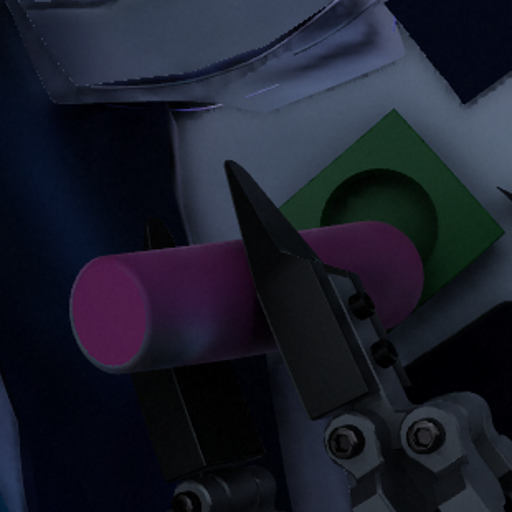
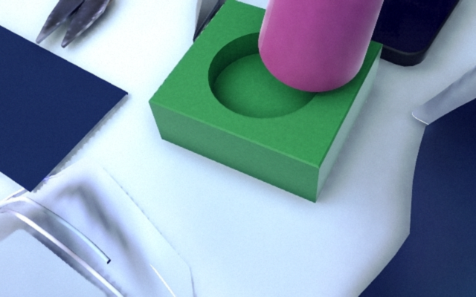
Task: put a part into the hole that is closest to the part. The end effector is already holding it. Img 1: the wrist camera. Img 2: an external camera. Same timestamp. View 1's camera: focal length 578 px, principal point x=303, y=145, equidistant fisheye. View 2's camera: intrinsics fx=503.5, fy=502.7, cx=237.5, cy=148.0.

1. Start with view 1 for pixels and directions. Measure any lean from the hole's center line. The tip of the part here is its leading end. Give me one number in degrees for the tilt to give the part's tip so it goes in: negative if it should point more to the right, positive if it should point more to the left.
+12°
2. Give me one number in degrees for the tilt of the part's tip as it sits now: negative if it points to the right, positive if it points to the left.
-12°
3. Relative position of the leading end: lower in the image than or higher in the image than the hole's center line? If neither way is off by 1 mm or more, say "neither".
Lower
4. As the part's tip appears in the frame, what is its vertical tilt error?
Tip tilted up
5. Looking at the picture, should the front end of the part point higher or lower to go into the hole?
lower
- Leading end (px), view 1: x=368, y=276
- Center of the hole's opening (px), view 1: x=378, y=227
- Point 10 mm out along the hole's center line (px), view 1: x=375, y=225
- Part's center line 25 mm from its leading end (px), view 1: x=343, y=281
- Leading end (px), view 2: x=311, y=45
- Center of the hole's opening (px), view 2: x=265, y=72
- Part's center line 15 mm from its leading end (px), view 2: x=319, y=19
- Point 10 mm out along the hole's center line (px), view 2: x=264, y=53
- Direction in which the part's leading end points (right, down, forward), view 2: [-0.04, 0.40, 0.92]
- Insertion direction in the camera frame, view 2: [0.08, 0.55, 0.83]
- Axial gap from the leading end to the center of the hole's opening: 8.5 mm
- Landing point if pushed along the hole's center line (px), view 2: x=310, y=61
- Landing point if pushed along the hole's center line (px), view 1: x=371, y=276
